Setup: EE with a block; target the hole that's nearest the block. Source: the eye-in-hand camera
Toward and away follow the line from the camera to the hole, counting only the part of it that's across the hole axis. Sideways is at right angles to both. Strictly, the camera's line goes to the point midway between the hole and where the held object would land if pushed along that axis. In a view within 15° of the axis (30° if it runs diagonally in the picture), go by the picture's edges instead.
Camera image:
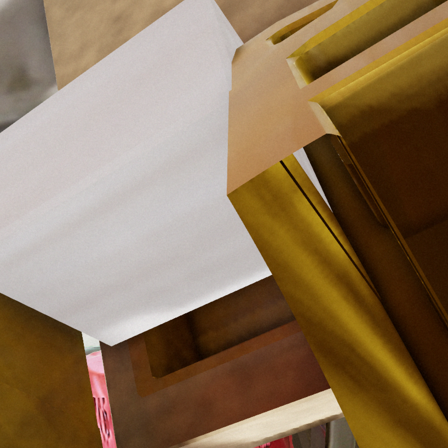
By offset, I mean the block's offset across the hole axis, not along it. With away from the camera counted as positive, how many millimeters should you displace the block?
-3 mm
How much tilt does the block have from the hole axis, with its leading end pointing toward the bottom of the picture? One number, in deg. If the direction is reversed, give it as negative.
7
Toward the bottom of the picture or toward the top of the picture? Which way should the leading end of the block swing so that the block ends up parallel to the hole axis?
Up
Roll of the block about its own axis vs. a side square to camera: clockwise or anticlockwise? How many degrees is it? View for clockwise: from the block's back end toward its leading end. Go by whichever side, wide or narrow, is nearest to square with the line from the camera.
30° clockwise
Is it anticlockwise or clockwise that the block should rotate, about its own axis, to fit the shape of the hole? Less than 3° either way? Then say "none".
none
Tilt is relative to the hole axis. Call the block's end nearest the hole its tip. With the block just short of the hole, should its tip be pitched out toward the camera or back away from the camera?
Back away from the camera
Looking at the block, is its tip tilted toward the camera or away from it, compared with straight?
toward
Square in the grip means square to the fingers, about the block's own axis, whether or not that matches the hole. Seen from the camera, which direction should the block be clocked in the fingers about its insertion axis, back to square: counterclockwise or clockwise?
counterclockwise
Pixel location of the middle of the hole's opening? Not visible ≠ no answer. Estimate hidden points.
x=243, y=267
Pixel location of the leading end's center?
x=208, y=245
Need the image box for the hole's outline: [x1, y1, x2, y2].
[128, 148, 402, 381]
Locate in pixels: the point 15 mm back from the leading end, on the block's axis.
x=141, y=189
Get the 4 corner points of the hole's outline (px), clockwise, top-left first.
x=128, y=264, x=338, y=148, x=402, y=273, x=153, y=381
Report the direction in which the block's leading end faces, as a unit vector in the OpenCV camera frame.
[0.57, 0.47, 0.67]
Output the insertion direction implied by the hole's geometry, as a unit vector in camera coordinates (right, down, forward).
[0.55, 0.33, 0.77]
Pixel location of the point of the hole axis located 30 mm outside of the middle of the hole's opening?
x=108, y=189
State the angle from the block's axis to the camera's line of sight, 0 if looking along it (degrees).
43
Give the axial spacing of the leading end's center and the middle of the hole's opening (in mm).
6
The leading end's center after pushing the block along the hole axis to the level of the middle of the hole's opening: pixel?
x=230, y=258
